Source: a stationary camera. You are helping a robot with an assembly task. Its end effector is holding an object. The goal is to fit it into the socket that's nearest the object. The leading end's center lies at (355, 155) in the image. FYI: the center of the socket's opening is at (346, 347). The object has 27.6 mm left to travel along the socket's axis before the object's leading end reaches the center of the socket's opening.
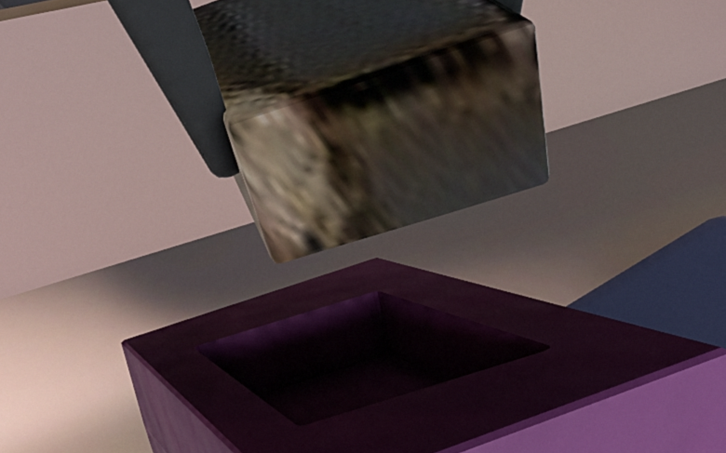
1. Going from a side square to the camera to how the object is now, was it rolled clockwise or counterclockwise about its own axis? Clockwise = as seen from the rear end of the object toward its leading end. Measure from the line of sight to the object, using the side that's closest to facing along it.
counterclockwise
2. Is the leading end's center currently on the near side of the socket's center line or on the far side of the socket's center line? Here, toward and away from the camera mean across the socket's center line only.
near side
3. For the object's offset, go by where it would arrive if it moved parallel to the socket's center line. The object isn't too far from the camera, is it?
No, it isn't.
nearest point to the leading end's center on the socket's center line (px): (310, 164)
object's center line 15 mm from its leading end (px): (333, 52)
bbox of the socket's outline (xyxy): [192, 287, 552, 433]
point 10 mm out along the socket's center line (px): (334, 283)
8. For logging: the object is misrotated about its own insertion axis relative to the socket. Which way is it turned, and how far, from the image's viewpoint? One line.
clockwise 14 degrees
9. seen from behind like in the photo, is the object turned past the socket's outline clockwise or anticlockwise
clockwise
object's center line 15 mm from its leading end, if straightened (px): (334, 42)
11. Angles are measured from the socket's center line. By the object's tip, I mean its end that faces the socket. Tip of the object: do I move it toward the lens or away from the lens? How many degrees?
Toward the lens, 20°
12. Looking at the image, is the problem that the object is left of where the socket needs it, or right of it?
It's right of it.
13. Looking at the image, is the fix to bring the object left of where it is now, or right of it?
The fix is to bring it left.
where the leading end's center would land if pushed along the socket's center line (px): (389, 343)
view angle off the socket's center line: 70 degrees
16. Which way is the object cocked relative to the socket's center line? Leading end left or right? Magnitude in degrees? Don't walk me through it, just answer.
1 degree right
